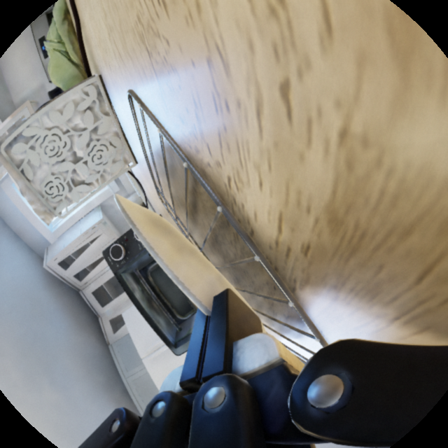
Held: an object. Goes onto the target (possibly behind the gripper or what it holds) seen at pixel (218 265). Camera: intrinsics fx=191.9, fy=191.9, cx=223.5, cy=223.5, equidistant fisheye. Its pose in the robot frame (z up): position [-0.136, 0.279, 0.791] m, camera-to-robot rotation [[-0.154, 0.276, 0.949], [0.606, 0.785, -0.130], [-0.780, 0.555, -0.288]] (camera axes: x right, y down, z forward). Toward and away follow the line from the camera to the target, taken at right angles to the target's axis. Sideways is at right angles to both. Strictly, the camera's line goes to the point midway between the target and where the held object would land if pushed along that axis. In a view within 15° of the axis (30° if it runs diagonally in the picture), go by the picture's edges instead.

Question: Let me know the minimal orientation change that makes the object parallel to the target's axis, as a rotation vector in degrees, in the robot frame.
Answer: [6, 0, 0]

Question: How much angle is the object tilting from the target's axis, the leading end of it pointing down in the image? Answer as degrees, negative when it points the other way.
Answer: -6

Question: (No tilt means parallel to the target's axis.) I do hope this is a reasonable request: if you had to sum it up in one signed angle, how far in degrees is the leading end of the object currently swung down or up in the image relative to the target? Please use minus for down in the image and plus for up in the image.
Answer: +6°

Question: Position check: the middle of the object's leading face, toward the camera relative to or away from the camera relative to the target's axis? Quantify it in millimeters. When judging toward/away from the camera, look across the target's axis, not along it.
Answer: Unclear from this view: somewhere between 22 mm toward and 4 mm away. I'd look again from closer, or from another side.

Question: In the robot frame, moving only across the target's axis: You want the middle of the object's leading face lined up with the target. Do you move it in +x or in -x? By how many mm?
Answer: Can't tell exactly from this view: probably between 1 mm +x and 27 mm +x. A closer look or another angle would help.

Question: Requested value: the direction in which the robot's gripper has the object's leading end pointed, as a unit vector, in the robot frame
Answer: [0.00, -0.11, -0.99]

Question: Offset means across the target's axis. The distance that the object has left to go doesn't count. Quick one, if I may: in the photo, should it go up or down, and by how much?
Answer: Down, 2 mm

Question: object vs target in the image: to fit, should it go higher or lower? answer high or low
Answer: low
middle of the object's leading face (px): [208, 270]
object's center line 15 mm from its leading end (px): [194, 283]
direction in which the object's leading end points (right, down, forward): [0.71, -0.64, 0.30]
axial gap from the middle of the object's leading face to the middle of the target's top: 10 mm
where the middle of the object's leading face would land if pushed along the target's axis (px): [219, 262]
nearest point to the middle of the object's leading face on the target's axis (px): [208, 273]
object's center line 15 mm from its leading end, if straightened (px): [193, 281]
